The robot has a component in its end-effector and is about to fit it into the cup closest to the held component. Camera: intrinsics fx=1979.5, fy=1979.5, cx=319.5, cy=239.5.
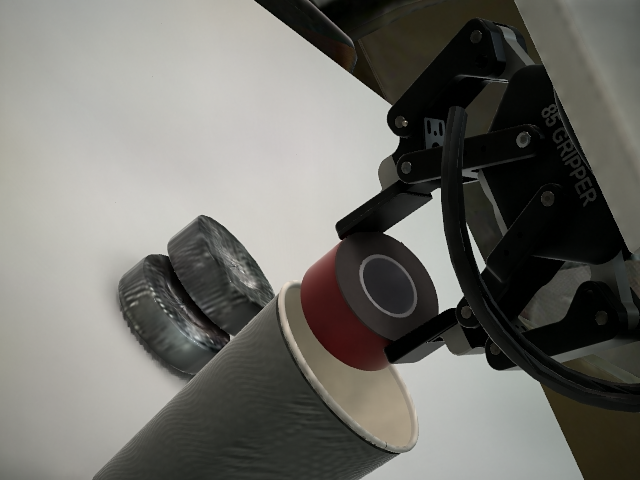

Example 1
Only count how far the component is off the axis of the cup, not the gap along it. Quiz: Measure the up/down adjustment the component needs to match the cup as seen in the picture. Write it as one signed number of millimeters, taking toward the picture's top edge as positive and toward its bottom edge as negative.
-16.2 mm

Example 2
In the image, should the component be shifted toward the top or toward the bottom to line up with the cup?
Toward the bottom

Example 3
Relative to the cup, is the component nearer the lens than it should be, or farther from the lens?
Nearer

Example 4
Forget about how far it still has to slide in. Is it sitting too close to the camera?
Yes

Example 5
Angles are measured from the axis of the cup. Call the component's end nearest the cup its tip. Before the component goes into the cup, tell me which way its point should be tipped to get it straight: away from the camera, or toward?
Toward

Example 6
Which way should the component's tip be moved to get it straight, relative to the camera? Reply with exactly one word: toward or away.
toward
